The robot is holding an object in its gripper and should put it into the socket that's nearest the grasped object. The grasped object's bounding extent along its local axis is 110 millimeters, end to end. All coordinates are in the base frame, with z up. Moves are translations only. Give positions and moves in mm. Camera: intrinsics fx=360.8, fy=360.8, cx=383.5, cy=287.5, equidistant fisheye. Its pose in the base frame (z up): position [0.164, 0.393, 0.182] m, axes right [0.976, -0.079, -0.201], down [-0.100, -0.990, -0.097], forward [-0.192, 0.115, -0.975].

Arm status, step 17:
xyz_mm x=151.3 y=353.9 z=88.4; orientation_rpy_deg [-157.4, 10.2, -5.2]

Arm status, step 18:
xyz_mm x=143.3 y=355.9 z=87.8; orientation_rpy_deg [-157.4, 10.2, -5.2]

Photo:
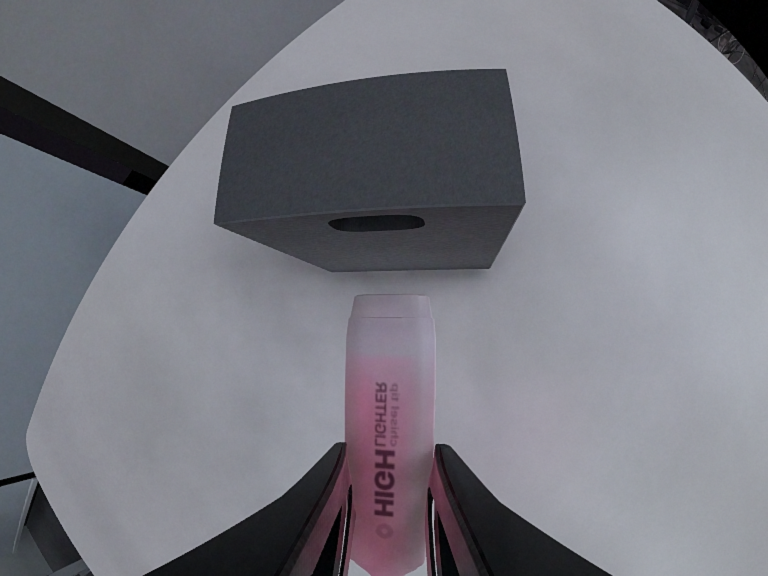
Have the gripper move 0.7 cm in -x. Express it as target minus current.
x=-7.0 y=0.0 z=0.0
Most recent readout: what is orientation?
[-157.4, 10.2, -5.2]
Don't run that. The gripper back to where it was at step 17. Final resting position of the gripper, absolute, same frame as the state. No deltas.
x=151.3 y=353.9 z=88.4
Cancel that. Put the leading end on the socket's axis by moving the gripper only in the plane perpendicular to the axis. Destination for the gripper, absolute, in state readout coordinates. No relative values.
x=139.5 y=356.2 z=90.2
